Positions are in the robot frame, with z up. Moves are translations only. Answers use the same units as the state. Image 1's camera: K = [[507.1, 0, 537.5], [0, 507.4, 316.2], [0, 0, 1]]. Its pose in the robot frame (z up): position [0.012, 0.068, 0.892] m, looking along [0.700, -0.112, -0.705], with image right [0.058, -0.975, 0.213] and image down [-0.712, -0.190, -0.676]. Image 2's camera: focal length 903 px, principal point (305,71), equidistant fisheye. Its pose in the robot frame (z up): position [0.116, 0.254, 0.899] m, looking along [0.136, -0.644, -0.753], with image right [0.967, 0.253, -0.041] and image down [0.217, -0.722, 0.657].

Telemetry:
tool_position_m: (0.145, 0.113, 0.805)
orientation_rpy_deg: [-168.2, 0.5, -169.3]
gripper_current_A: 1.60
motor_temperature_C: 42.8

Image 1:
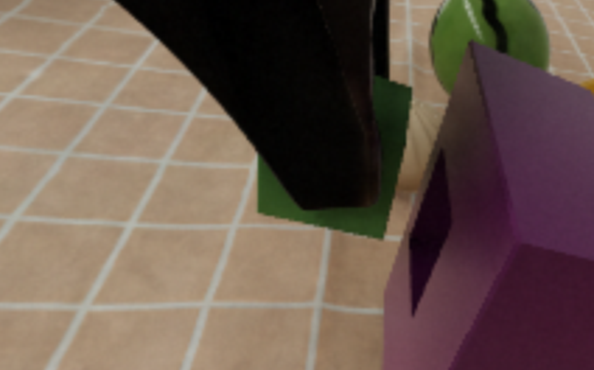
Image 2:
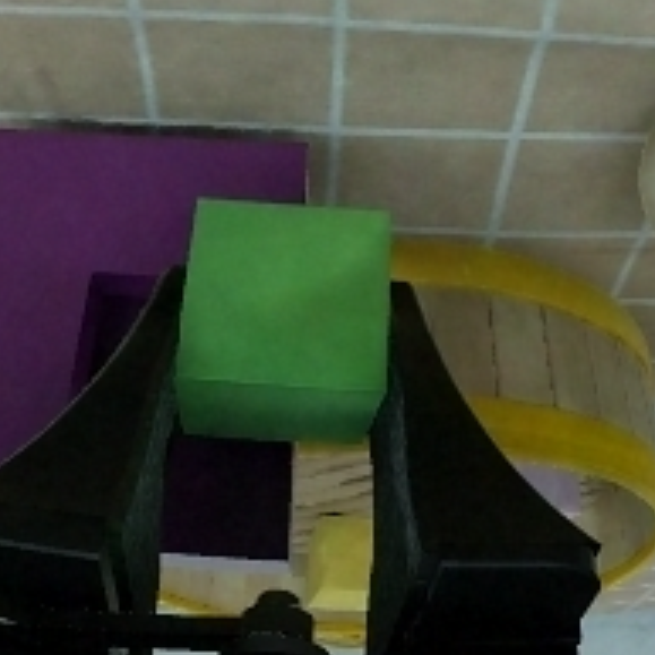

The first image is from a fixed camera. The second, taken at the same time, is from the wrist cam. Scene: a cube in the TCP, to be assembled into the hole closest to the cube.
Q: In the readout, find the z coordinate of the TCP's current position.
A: 0.805 m
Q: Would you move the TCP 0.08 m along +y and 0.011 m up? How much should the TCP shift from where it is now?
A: (0.000, 0.080, 0.011)
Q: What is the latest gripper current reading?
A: 1.60 A
